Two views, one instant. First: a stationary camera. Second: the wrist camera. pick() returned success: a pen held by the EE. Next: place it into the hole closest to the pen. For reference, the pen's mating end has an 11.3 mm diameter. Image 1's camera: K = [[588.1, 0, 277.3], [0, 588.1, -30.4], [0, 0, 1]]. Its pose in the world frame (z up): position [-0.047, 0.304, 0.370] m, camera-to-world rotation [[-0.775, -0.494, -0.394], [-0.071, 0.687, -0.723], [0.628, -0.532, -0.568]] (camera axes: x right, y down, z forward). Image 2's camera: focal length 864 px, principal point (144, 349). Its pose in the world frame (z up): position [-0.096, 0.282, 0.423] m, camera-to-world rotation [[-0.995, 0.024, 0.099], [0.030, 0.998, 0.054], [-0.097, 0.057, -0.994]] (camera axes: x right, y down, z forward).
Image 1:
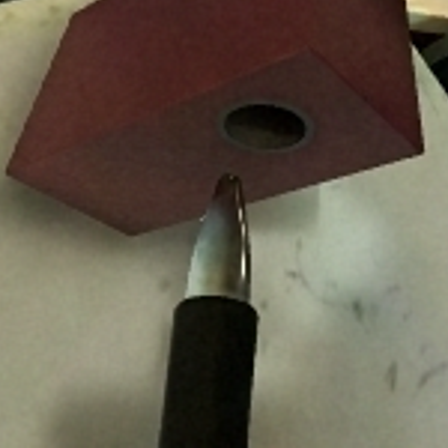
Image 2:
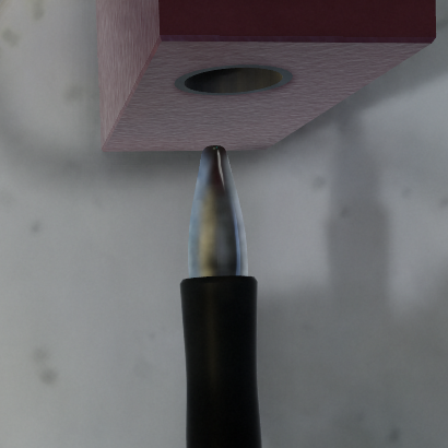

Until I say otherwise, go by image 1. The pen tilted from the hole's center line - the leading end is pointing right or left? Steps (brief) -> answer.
Leading end at (230, 177)
30 mm back along its center line: (207, 410)
If it were straight, that would be at (199, 412)
The difference has a component of 8.5 px right
At about 8.34 px/mm, that's 8.5 / 8.34 = 1.0 mm
Its rear end leans asin(1.0 / 30) = 2° that way, so its leading end points left
Final answer: left
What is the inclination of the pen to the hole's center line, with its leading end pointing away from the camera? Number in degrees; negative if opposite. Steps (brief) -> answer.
If it were straight, the pen would be seen about 64° from end-on
It's seen about 62° from end-on
Its rear end leans 64 - 62 = 2° towards the camera, so its leading end points away from the camera
Final answer: +2
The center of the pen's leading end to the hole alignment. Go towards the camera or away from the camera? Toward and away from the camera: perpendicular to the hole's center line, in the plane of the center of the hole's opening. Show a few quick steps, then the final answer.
Image 1: leading end at (230, 177), hole at (264, 128)
Image 2: leading end at (213, 147), hole at (232, 81)
Let g be the gap along the axis, d the offset away from image 1's camera, and s the offset to the right in image 1
s ≈ -4.7 mm
In image 1 it looks 7.9 mm out along the axis: 0.86 g + 0.52 d + 0.01 s = 7.9
In image 2 it looks -3.0 mm across the axis (right is positive): 0.55 d + 0.84 s = -3.0
Solving: g = 8.2 mm, d = 1.7 mm
Final answer: towards
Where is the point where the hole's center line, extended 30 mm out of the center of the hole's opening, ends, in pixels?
(245, 333)
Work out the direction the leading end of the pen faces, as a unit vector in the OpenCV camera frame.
[0.03, -0.67, 0.74]
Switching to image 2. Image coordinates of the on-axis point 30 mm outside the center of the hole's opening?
(239, 295)
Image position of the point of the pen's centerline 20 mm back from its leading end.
(219, 284)
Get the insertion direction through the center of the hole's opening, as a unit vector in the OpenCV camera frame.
[-0.04, -1.00, -0.05]
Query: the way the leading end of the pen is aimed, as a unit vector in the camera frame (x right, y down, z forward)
[-0.04, -1.00, -0.01]
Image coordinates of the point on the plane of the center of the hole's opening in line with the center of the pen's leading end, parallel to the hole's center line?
(212, 89)
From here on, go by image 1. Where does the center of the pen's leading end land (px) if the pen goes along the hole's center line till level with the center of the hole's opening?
(236, 130)
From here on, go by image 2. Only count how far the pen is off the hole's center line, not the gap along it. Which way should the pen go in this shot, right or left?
It should go right.
